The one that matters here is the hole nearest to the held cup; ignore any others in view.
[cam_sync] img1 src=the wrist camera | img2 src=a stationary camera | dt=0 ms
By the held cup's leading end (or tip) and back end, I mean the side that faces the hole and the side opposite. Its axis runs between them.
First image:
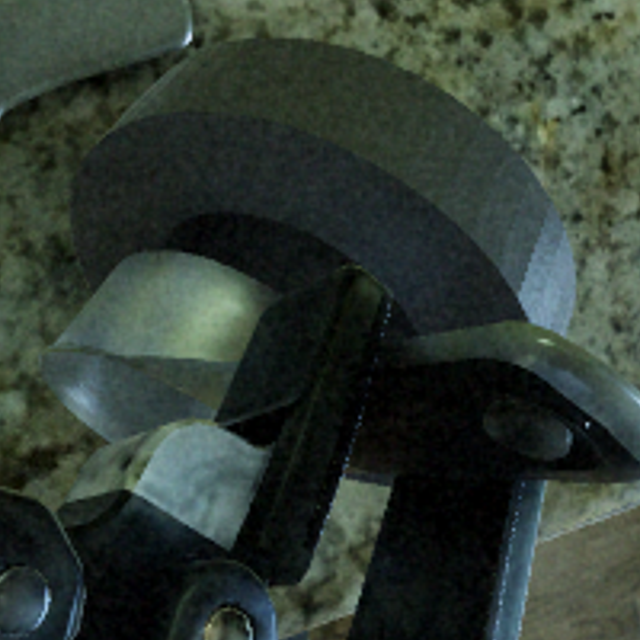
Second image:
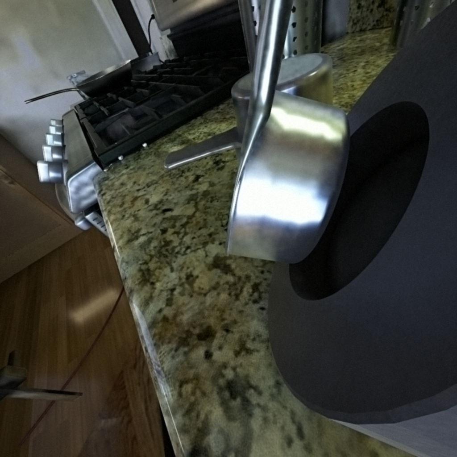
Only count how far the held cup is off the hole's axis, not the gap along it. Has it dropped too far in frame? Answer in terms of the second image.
No
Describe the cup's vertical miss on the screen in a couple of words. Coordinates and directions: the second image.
Too far up
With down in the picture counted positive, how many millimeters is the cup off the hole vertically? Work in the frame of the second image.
-2.1 mm
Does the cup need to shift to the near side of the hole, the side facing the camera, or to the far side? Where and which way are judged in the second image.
near
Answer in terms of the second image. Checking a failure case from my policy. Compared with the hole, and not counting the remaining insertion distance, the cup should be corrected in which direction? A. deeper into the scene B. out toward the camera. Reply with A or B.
B
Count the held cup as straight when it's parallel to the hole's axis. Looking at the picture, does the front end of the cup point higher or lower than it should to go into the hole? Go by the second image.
higher
